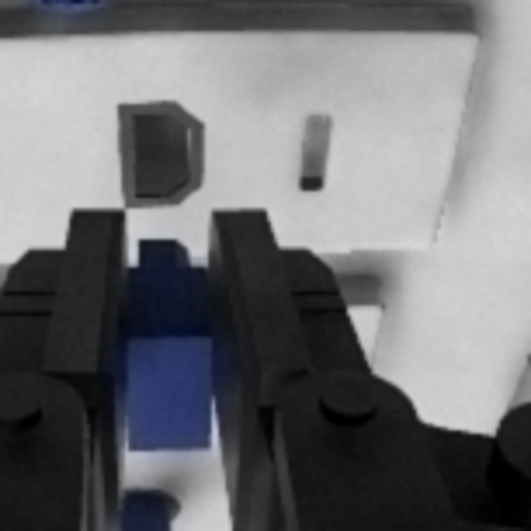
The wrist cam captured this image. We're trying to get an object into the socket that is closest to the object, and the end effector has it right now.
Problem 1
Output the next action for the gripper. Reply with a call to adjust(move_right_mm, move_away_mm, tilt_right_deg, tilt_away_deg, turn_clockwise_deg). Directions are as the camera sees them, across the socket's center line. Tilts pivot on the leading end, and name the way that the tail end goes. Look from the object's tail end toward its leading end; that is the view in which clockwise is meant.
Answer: adjust(0.6, -3.8, -1, 8, -2)
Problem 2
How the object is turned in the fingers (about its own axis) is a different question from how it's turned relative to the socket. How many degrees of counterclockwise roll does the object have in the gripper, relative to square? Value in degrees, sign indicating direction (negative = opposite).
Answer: 0
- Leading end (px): (162, 283)
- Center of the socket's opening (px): (162, 157)
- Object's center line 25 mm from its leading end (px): (169, 393)
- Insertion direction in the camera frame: [-0.09, -0.68, 0.73]
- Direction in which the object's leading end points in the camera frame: [-0.10, -0.57, 0.81]
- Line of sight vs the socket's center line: 37°
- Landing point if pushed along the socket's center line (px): (159, 174)
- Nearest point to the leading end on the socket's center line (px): (165, 265)
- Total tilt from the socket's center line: 8°
